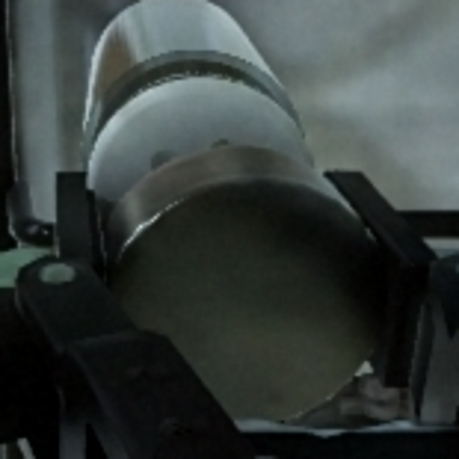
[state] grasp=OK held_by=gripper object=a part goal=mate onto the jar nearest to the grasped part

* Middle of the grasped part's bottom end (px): x=226, y=265
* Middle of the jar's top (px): x=201, y=196
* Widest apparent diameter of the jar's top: 233 px
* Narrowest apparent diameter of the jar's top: 214 px
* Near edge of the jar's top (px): x=175, y=87
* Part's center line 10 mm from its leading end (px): x=239, y=297
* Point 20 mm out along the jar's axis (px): x=212, y=245
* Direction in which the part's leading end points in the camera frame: [-0.01, -0.32, 0.95]
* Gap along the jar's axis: 6.5 mm
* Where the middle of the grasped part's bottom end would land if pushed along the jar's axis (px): x=221, y=249
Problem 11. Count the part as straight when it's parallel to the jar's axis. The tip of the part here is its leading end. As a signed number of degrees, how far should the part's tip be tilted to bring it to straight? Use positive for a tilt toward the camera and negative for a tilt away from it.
-5.2°
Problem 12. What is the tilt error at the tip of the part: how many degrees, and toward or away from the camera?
5.2° toward the camera
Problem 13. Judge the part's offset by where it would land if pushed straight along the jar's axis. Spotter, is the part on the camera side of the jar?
No
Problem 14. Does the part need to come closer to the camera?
Yes.
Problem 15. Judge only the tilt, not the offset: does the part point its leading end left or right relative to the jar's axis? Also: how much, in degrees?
Left, 5.1°
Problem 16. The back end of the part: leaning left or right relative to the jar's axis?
Right
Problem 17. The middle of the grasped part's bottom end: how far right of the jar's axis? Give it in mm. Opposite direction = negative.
1.3
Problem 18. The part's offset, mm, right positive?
1.3 mm
